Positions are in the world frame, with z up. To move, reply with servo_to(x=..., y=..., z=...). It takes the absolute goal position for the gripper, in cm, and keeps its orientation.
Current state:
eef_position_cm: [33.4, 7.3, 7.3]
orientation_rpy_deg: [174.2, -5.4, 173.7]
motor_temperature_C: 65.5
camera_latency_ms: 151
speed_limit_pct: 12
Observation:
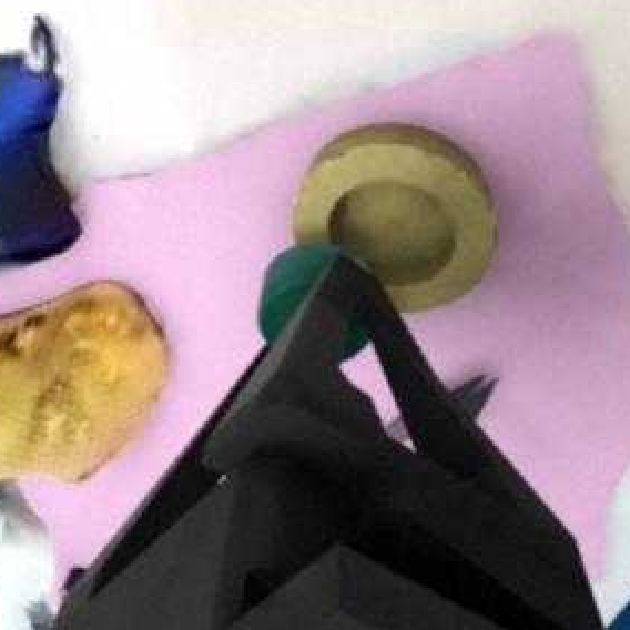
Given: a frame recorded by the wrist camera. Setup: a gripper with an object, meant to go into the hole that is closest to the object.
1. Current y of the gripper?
7.3

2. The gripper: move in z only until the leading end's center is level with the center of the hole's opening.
servo_to(x=33.4, y=7.3, z=6.8)
